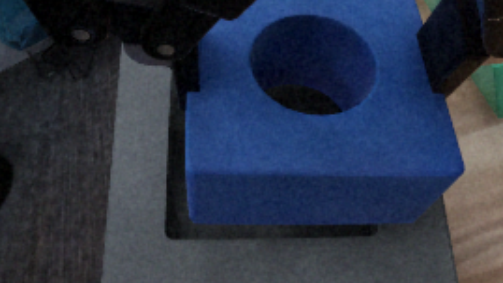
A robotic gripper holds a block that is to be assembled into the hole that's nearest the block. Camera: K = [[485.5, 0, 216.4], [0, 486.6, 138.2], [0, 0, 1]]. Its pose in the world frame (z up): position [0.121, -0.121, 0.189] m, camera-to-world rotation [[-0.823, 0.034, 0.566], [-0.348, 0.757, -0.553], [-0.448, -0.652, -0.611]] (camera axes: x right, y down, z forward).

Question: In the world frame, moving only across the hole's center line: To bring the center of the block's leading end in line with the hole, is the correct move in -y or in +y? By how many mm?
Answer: 4 mm +y
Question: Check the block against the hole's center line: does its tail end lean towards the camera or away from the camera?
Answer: away
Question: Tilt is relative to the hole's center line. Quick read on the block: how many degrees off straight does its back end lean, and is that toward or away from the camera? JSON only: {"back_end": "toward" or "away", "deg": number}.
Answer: {"back_end": "away", "deg": 9}
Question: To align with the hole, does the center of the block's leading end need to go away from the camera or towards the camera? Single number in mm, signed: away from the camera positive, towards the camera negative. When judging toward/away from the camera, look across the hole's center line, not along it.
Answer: -2
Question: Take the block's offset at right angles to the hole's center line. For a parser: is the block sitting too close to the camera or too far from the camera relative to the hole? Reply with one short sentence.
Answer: It is too far from the camera.
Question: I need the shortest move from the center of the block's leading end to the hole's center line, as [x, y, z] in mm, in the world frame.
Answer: [8.6, 3.5, 3.8]
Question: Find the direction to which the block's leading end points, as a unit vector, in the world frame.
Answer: [0.51, -0.09, -0.85]
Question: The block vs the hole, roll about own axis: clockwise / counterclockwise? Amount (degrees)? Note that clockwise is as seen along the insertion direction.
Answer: 0°
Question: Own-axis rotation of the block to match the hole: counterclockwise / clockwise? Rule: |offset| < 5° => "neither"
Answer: neither
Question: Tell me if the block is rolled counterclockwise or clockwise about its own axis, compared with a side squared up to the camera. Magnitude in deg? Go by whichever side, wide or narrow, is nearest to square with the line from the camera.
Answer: 18° counterclockwise
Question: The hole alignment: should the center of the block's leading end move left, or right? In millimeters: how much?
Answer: 10 mm left
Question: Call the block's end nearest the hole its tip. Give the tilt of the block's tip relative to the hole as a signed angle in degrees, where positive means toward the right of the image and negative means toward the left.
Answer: -3°
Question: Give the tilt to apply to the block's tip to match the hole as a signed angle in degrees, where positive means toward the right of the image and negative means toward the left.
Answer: +3°
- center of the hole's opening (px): (266, 139)
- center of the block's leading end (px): (293, 127)
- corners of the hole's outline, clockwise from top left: (171, 57), (356, 50), (379, 237), (164, 240)
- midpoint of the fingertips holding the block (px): (300, 94)
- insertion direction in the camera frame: [0.07, 0.37, 0.92]
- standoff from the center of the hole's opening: 10 mm
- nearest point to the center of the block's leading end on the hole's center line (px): (266, 128)
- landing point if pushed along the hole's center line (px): (292, 137)
